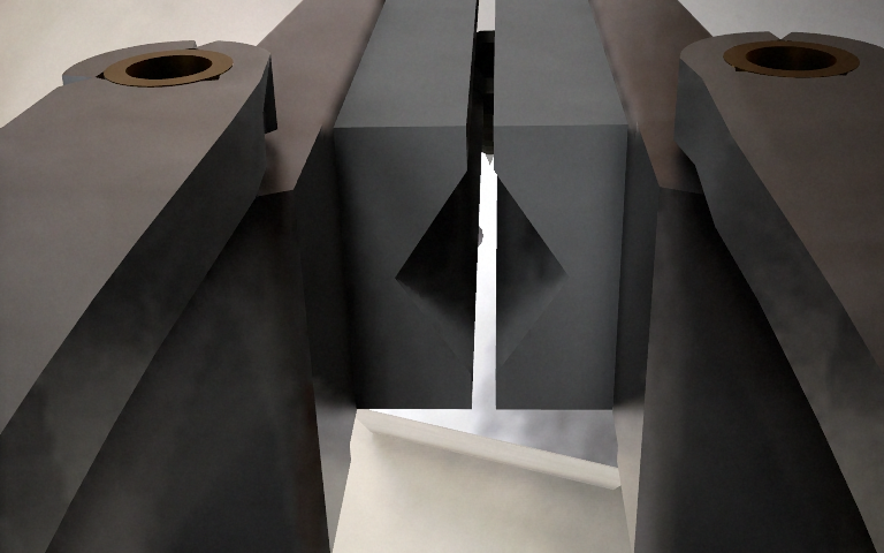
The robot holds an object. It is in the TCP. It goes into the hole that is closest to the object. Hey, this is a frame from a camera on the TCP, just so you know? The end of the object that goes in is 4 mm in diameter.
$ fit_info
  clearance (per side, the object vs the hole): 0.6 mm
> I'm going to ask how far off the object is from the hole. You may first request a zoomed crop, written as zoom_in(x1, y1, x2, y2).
zoom_in(310, 50, 610, 350)
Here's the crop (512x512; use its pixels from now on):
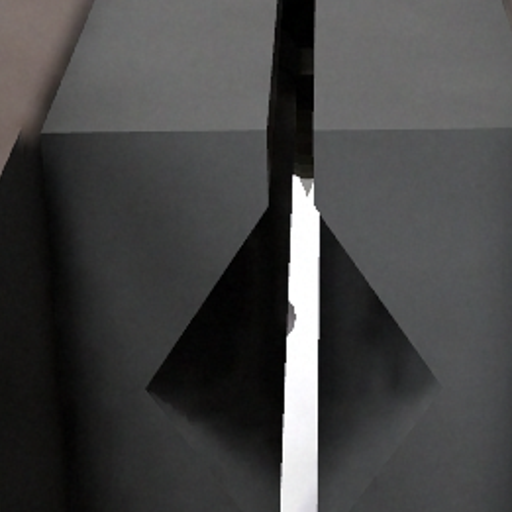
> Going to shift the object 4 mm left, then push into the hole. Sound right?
Not yet. Swing the object's top 4 degrees toward the camera, pivoting on its leading end. Then make that move, and slide it straight in.
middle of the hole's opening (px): (267, 317)
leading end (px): (307, 198)
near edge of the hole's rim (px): (269, 344)
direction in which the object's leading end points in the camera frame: [0.05, 0.32, 0.95]
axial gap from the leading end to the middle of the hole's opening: 30 mm
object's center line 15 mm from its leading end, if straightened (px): (306, 120)
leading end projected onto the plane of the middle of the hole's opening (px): (309, 313)
